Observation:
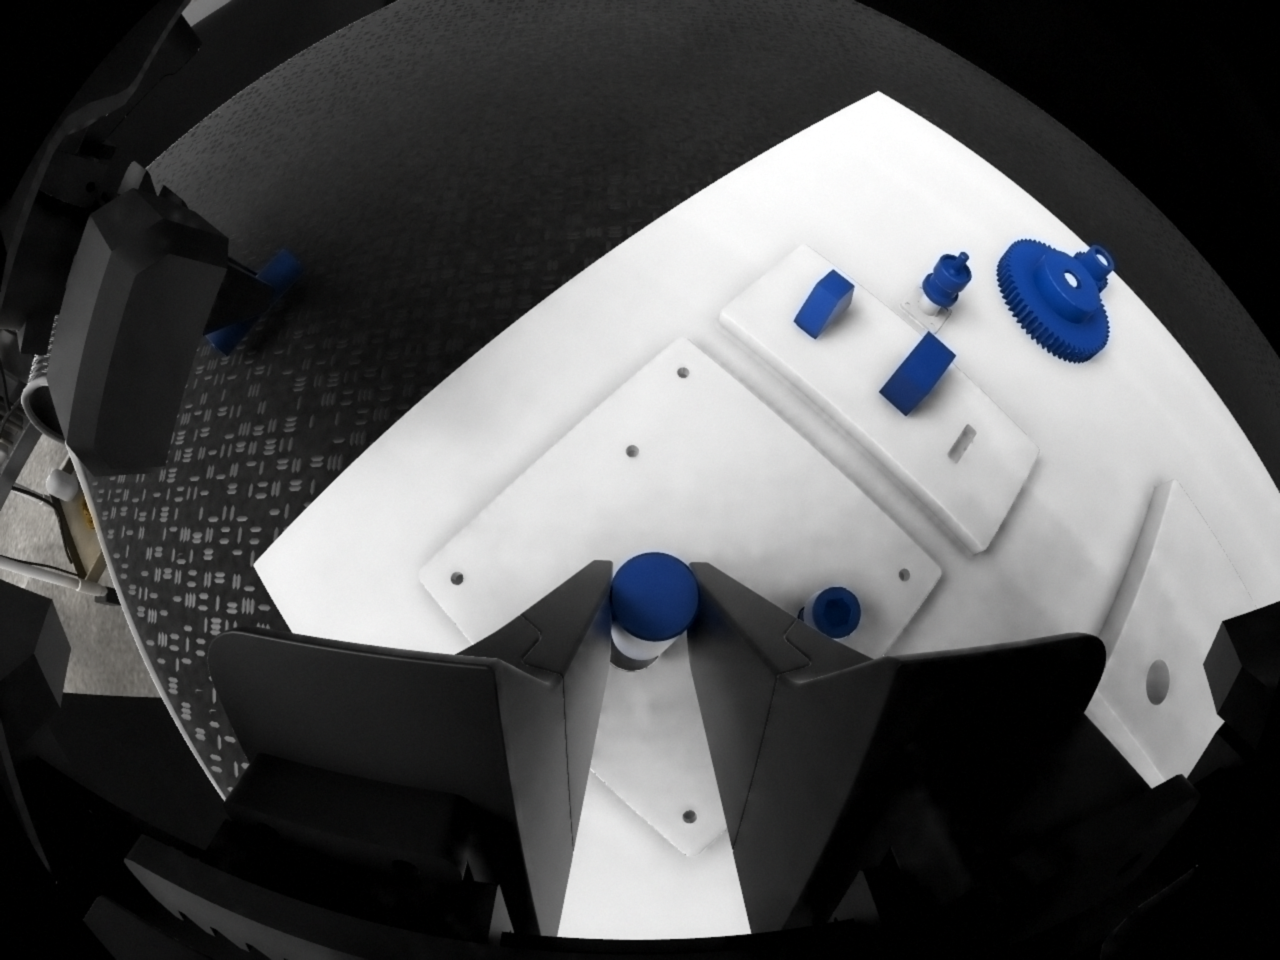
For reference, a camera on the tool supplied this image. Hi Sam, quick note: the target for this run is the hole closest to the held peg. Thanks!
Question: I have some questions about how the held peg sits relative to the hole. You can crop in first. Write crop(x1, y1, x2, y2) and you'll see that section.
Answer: crop(560, 530, 730, 700)
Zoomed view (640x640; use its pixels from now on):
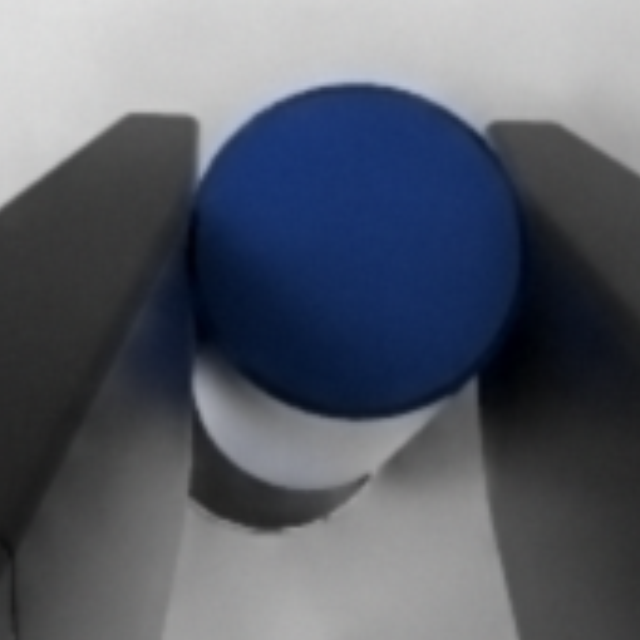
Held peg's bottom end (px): (308, 376)
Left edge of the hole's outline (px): (146, 409)
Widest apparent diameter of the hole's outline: 246 px
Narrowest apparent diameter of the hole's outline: 240 px
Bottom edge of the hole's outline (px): (269, 533)
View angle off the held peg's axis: 7.5°
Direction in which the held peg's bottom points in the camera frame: [-0.04, 0.39, 0.92]
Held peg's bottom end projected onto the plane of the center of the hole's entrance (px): (308, 377)
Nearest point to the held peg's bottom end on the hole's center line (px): (269, 410)
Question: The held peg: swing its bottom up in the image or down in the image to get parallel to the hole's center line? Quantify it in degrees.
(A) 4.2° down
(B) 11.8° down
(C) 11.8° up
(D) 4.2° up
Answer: D
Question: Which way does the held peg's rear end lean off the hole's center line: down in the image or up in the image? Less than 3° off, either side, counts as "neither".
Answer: Up
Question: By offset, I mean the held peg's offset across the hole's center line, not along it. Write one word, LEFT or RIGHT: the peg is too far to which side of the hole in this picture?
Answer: RIGHT
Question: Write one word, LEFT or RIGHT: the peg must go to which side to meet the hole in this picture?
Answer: LEFT
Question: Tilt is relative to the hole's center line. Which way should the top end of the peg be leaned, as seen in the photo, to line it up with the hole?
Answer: Left
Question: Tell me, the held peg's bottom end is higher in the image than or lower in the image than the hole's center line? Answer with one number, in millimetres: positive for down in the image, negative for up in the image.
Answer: -2.4
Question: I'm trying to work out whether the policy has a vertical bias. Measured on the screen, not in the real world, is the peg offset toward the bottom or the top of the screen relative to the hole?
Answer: Top
